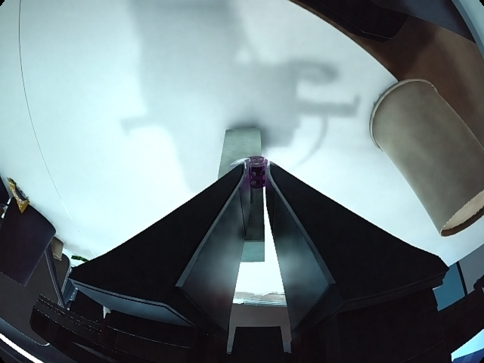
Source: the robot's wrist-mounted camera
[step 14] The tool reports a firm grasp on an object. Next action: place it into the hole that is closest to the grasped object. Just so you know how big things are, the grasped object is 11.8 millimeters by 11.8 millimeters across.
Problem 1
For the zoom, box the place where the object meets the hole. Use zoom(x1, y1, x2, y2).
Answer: zoom(200, 130, 310, 240)
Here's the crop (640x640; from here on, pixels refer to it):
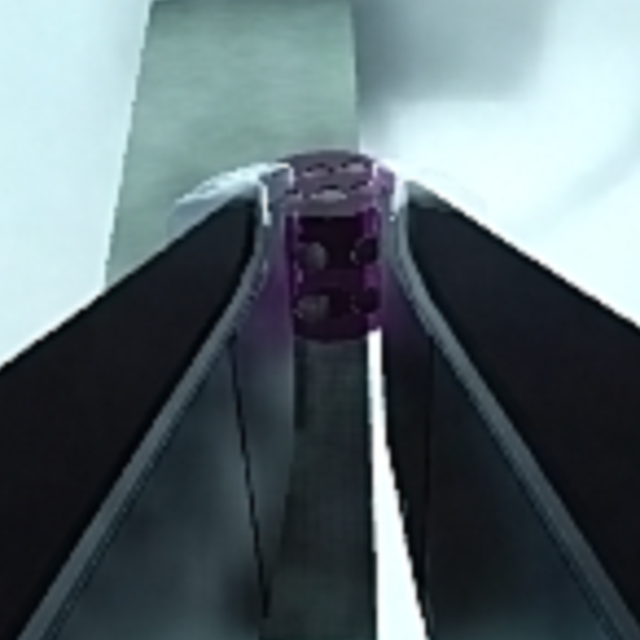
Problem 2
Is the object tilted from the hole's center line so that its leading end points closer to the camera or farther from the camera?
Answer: closer
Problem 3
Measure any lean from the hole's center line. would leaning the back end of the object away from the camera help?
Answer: no
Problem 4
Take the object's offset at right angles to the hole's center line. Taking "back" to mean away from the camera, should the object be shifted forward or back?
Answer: forward
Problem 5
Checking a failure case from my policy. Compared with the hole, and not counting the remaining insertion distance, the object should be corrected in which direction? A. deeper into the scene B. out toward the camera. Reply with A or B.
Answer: B
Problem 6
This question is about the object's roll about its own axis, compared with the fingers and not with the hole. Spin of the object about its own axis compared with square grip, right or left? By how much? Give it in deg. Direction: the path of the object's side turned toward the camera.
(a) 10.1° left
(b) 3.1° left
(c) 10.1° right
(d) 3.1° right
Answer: c
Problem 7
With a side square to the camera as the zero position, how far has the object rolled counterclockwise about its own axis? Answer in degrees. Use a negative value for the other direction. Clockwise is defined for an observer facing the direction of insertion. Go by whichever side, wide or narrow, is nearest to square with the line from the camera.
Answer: 9.4
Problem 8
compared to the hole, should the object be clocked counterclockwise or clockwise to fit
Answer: clockwise
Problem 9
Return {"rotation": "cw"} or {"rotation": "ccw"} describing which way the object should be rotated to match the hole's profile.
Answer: {"rotation": "cw"}
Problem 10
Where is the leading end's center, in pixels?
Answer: x=330, y=303
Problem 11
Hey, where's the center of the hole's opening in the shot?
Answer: x=230, y=367
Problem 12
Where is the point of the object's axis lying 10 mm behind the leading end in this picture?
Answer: x=325, y=202
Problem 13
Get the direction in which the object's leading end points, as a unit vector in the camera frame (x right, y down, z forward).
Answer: [0.07, 0.84, 0.54]
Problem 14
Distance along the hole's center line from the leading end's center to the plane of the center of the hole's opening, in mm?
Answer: 5 mm
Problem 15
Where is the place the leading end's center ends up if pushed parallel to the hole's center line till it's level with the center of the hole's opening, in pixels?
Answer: x=332, y=339
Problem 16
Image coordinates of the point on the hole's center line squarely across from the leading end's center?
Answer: x=224, y=332
